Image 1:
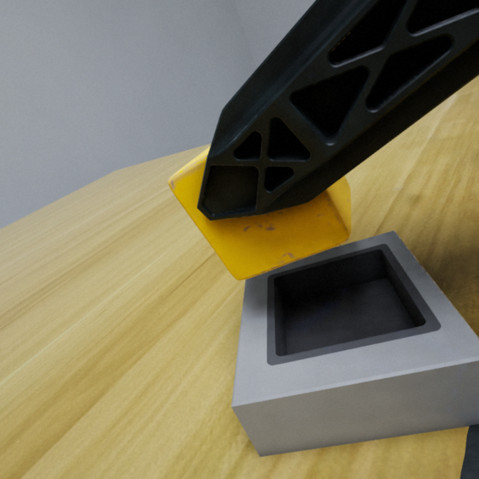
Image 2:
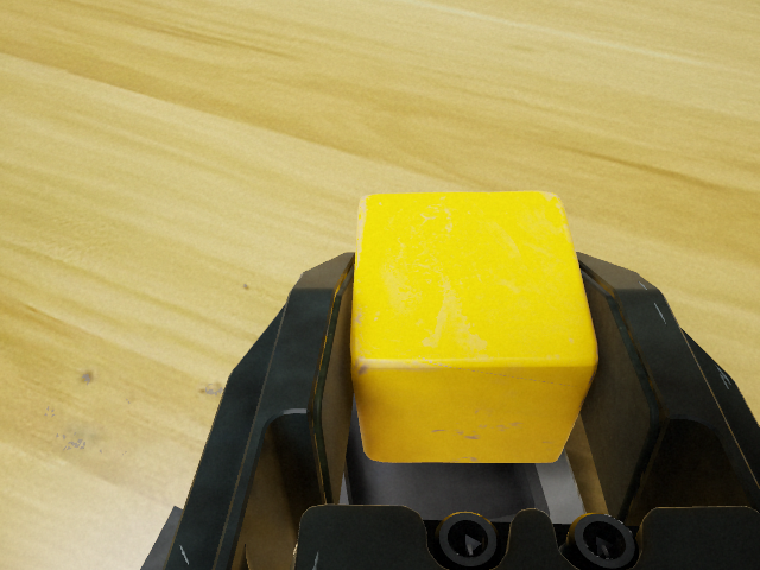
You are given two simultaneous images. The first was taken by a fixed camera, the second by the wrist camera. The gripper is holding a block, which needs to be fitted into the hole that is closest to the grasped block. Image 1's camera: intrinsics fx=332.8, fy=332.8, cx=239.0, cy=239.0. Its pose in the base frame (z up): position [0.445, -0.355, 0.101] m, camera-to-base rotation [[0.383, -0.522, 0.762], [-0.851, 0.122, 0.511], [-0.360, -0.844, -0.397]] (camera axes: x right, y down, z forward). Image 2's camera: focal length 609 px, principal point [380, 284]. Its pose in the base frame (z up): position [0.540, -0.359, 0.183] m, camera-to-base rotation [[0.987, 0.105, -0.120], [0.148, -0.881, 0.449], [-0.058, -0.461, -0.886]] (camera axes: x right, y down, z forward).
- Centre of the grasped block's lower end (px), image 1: [297, 233]
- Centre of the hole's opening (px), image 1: [334, 296]
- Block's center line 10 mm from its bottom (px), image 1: [283, 210]
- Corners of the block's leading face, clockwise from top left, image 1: [261, 228], [351, 188], [353, 242], [235, 285]
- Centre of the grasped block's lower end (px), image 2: [455, 380]
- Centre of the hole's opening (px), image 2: [426, 437]
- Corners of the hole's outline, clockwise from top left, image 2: [328, 374], [487, 342], [536, 509], [355, 548]
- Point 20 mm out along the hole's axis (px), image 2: [426, 416]
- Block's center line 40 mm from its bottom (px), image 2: [466, 266]
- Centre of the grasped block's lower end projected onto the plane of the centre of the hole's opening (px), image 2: [450, 409]
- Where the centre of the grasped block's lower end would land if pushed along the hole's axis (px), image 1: [315, 287]
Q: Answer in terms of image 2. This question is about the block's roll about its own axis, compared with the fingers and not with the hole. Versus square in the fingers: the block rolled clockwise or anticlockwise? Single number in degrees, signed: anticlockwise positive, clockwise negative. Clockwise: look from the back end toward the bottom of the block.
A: 1.4
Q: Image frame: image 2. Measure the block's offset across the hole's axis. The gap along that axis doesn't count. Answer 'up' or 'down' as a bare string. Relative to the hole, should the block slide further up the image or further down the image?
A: down
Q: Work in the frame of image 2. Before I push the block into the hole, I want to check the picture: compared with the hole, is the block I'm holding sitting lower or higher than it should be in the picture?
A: higher
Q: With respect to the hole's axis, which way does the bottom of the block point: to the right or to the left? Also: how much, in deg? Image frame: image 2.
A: Left, 0.6°
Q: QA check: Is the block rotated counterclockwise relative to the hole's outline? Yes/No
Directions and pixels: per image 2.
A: No
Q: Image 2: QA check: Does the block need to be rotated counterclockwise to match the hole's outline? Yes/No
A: Yes
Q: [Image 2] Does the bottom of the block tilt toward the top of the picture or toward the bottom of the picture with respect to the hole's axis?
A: Down
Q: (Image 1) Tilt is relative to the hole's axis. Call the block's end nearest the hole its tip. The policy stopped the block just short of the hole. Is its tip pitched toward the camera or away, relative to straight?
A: Its tip is pitched toward the camera.
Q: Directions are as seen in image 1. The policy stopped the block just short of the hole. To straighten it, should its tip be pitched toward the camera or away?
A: Its tip should be pitched away from the camera.
